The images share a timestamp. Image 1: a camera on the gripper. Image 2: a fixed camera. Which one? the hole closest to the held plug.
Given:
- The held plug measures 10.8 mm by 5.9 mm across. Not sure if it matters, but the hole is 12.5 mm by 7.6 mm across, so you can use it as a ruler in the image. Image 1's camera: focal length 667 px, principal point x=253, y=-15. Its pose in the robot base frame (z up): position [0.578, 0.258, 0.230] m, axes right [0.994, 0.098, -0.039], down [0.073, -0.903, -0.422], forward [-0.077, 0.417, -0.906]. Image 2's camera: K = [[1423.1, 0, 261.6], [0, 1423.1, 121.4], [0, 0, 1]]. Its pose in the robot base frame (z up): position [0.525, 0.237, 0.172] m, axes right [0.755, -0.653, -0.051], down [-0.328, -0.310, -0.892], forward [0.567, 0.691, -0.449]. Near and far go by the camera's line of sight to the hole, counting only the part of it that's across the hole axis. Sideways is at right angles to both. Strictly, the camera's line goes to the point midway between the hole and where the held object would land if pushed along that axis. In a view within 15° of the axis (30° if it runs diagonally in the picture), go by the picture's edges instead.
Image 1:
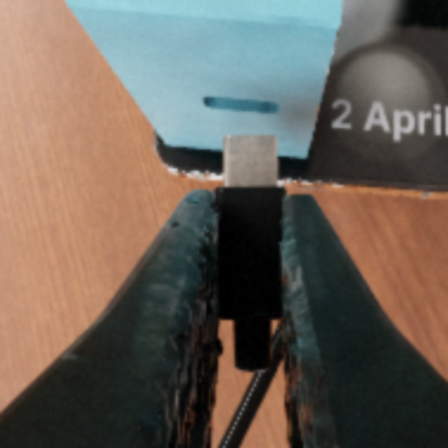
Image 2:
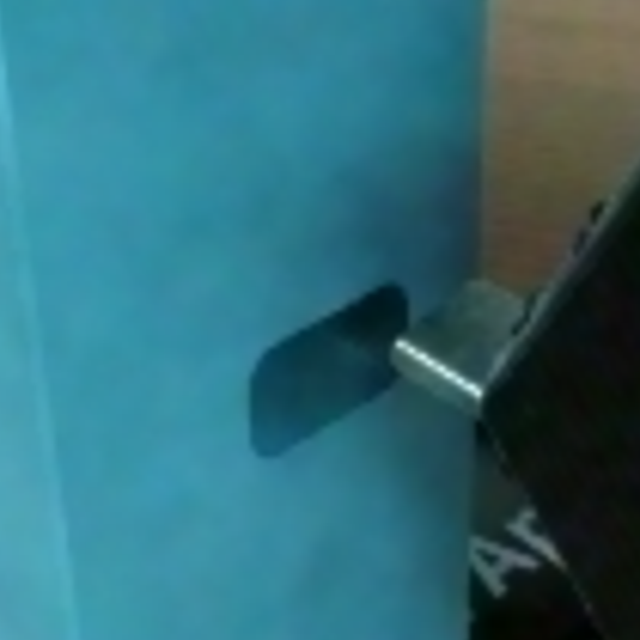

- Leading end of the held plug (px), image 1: x=250, y=135
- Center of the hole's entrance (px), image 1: x=241, y=105
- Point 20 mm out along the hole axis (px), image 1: x=227, y=234
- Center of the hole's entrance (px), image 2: x=331, y=369
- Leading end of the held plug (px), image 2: x=436, y=320
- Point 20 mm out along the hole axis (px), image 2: x=620, y=550
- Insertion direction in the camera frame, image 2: [-0.65, -0.31, 0.69]
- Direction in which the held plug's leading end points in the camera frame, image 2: [-0.73, -0.38, 0.56]
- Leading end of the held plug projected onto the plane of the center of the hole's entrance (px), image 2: x=358, y=277
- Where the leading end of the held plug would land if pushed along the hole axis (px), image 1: x=253, y=97

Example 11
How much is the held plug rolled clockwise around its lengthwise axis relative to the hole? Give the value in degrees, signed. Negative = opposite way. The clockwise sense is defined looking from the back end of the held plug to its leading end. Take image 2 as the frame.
-1

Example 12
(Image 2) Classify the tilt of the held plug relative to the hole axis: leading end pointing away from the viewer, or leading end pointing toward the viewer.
Toward

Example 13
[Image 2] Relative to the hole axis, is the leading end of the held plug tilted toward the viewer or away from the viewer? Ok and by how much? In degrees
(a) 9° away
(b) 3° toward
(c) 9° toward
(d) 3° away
c

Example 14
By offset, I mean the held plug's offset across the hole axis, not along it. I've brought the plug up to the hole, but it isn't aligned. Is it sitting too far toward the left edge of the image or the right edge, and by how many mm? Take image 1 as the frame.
The right edge, 1.9 mm

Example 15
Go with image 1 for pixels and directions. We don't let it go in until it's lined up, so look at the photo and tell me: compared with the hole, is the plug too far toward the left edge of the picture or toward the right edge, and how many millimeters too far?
Toward the right edge, 1.9 mm
